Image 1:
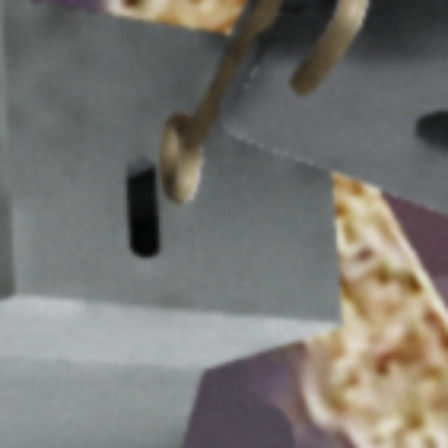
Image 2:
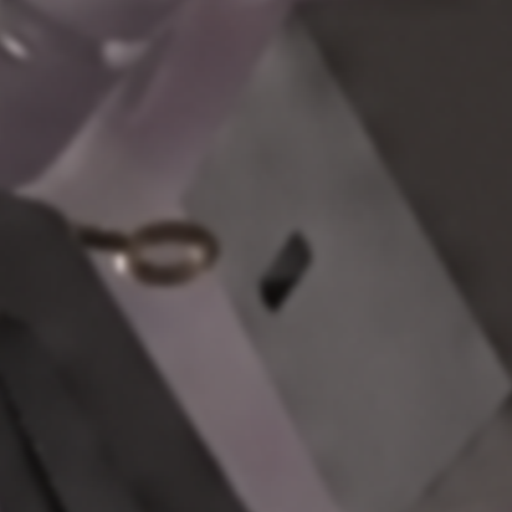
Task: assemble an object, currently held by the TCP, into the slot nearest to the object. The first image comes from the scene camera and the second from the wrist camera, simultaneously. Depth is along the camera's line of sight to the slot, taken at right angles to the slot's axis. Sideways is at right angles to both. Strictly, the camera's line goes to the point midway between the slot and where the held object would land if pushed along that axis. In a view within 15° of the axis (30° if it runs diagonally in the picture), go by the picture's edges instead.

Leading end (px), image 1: (167, 177)
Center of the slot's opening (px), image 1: (142, 206)
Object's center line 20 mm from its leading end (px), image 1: (230, 77)
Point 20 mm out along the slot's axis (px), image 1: (273, 150)
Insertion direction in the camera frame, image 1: [-0.54, 0.14, 0.83]
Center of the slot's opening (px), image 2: (284, 272)
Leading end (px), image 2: (213, 263)
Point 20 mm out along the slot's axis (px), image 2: (72, 314)
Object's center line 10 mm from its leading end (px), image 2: (103, 239)
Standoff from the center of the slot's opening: 6.6 mm
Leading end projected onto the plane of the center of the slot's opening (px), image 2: (280, 250)
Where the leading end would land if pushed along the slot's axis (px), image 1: (127, 195)

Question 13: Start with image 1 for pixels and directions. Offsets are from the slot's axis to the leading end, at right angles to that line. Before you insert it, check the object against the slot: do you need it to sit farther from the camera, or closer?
Farther

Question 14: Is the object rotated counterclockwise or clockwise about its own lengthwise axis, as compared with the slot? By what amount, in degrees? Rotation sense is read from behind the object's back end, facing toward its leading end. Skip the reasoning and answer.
Clockwise, 1°

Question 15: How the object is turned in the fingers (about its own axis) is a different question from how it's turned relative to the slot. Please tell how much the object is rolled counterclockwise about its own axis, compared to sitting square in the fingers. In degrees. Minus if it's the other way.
-1

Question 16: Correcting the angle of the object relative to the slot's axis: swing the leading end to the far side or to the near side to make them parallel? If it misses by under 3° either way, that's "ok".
Near side

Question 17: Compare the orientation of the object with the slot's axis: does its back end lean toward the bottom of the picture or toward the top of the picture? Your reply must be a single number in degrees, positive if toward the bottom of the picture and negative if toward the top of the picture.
-16

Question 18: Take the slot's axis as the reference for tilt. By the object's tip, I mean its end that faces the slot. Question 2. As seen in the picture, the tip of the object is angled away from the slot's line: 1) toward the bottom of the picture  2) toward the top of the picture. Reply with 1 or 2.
1

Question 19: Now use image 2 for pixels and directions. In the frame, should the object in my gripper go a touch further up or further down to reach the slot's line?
down

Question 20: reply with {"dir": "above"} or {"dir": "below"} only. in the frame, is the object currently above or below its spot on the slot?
{"dir": "above"}
